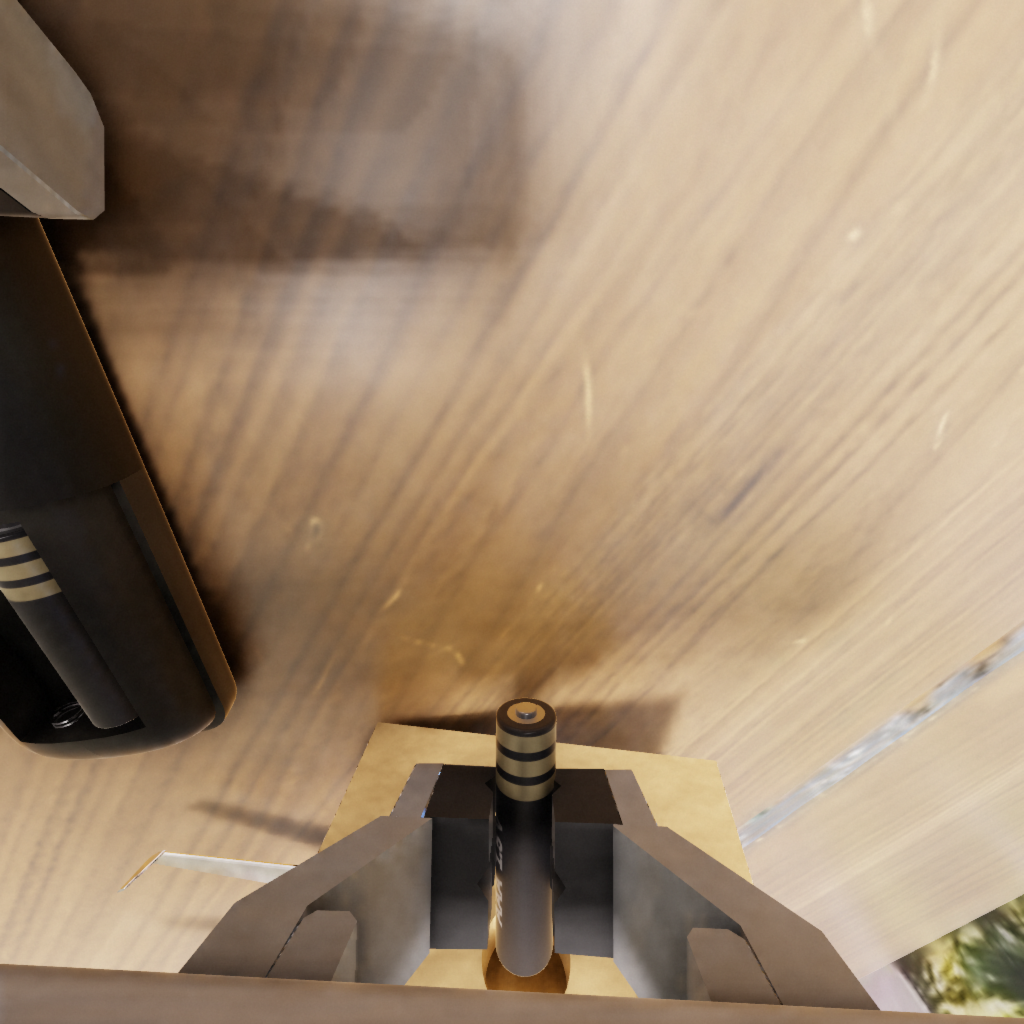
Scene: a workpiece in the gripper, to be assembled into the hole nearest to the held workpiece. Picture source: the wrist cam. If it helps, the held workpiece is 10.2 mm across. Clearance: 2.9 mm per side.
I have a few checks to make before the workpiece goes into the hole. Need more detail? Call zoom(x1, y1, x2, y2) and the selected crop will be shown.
zoom(320, 634, 710, 1024)
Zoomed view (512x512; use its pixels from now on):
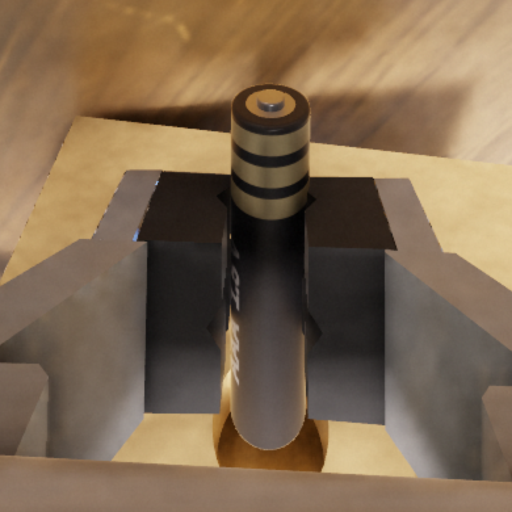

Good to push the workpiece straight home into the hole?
Not yet. Swing the workpiece's tail end 21.9 degrees toward the camera, pivoting on its leading end. Then slide it straight in.
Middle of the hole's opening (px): [270, 422]
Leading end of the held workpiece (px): [267, 407]
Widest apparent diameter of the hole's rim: 163 px
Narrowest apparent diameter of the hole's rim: 116 px
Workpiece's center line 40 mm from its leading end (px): [270, 129]
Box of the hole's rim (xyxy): [212, 348, 328, 511]
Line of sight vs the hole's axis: 16.3 degrees
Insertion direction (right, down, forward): [0.01, 0.89, 0.46]
